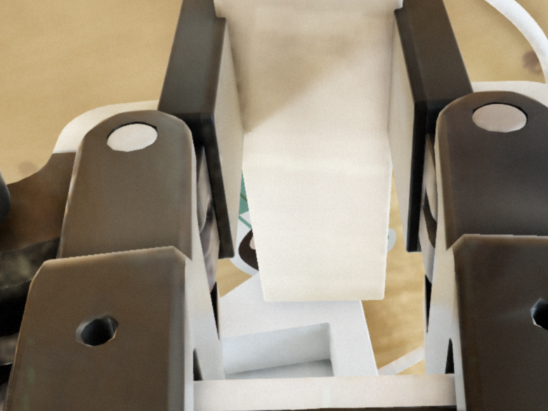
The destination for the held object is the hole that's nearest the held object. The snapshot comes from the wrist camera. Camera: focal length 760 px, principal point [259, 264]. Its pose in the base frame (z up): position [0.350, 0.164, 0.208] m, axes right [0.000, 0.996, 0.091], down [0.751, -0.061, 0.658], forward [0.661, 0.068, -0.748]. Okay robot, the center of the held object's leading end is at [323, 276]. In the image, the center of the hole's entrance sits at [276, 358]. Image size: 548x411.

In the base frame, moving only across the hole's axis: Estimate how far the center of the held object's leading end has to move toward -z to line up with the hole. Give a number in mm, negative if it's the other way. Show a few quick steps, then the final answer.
Move to the right ≈ -11.7 mm, along [-0.10, 0.99, 0.06]
Move further from the camera ≈ -10.3 mm, along [-0.24, 0.04, -0.97]
z: -11.7 × 0.06 + -10.3 × -0.97 = 9.3 mm
Final answer: -9.3
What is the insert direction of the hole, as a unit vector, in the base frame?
[0.97, 0.11, -0.24]
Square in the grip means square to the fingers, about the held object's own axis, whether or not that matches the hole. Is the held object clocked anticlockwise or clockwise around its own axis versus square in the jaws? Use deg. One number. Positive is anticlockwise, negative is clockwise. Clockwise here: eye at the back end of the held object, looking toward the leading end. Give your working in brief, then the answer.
Across its leading end, its midline runs from [265, 278] to [382, 275]
Square in the fingers, that would run from [265, 279] to [382, 274]
So it's rolled about 2° clockwise
Final answer: -2
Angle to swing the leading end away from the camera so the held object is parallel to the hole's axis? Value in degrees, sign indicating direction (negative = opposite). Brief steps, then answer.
Leading end at [323, 276]
50 mm back along its center line: [314, 95]
If it were straight, that would be at [316, 101]
The difference has a component of 6.0 px further from the camera
At about 4.48 px/mm, that's 6.0 / 4.48 = 1.3 mm
Its back end leans asin(1.3 / 50) = 1° that way, so its leading end points nearer to the camera
Final answer: 1
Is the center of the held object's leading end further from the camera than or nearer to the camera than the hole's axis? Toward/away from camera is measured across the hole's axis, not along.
further
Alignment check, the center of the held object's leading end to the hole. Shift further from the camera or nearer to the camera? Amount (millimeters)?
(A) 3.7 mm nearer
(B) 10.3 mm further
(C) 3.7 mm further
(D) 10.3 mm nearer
D
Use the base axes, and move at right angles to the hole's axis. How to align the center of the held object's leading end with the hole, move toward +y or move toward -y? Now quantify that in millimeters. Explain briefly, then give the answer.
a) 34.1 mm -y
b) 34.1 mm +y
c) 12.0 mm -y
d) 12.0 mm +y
Move to the right ≈ -11.7 mm, along [-0.10, 0.99, 0.06]
Move further from the camera ≈ -10.3 mm, along [-0.24, 0.04, -0.97]
y: -11.7 × 0.99 + -10.3 × 0.04 = -12.0 mm
Final answer: c
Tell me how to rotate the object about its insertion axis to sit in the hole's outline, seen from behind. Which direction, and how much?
Counterclockwise, 9 degrees
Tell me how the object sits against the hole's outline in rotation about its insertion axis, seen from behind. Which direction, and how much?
Clockwise, 9 degrees
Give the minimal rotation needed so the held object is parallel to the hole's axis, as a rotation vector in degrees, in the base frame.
[0, 2, 0]
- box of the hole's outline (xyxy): [214, 322, 341, 397]
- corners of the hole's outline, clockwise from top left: [214, 339], [329, 322], [341, 379], [219, 397]
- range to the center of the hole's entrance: 16.8 cm
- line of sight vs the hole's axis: 28°
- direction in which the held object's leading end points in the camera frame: [0.10, 0.58, 0.81]
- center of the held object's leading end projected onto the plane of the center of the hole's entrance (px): [324, 313]
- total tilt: 2°
